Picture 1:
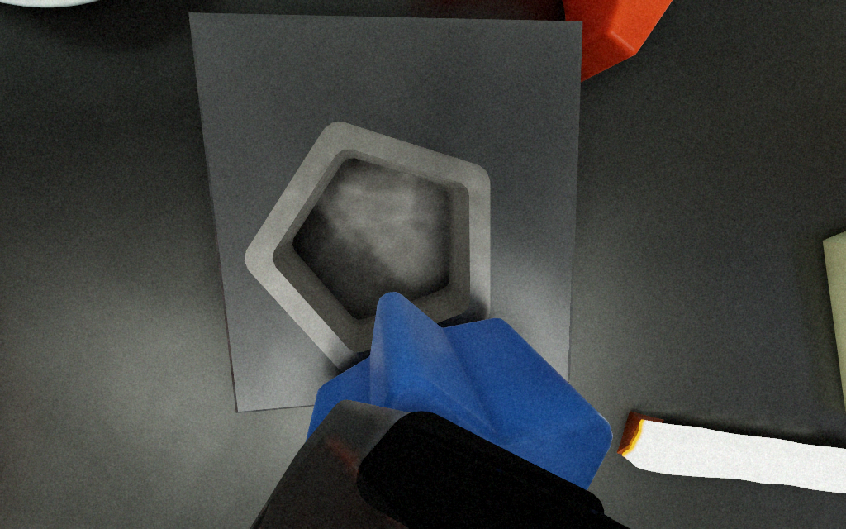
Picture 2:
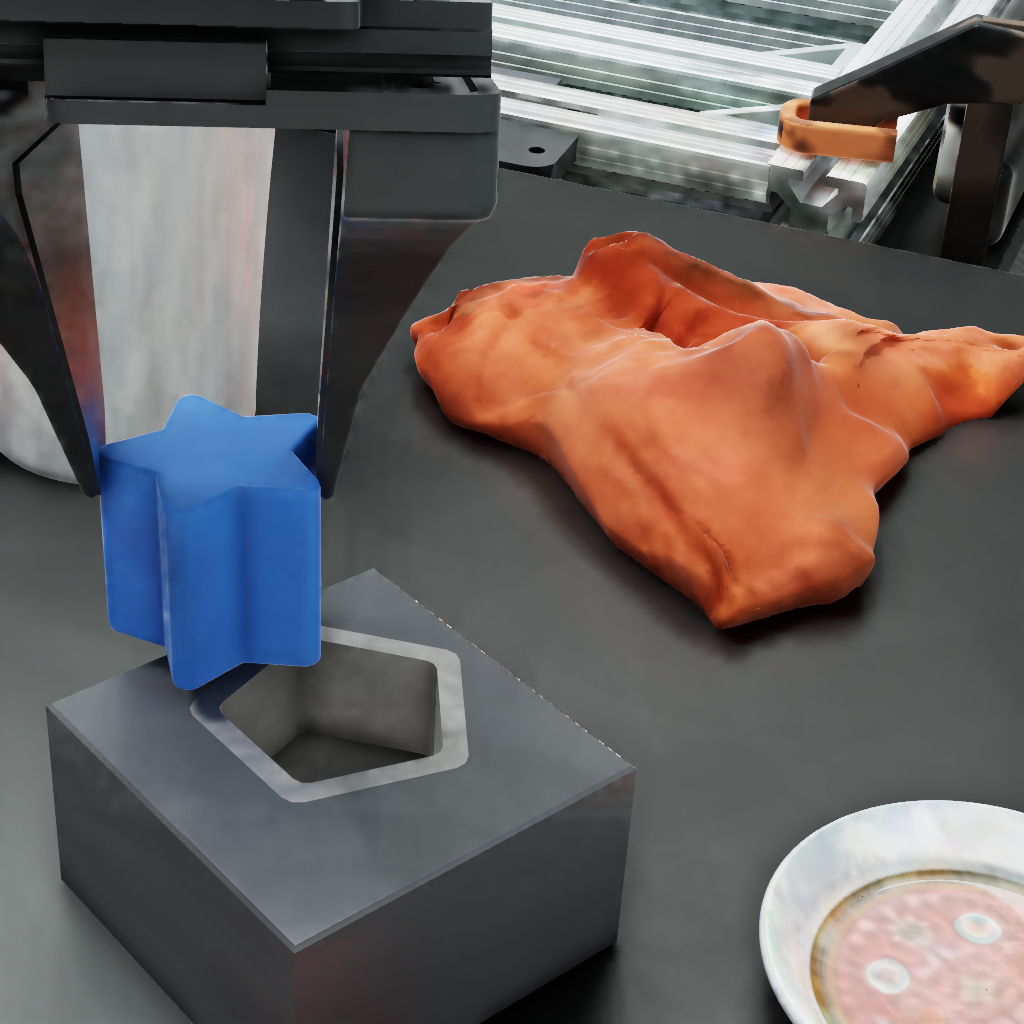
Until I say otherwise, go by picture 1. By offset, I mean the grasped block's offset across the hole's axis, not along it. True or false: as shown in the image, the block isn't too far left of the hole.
True
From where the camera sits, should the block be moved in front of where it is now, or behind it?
in front
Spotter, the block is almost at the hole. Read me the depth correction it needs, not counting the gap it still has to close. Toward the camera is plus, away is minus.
+29 mm
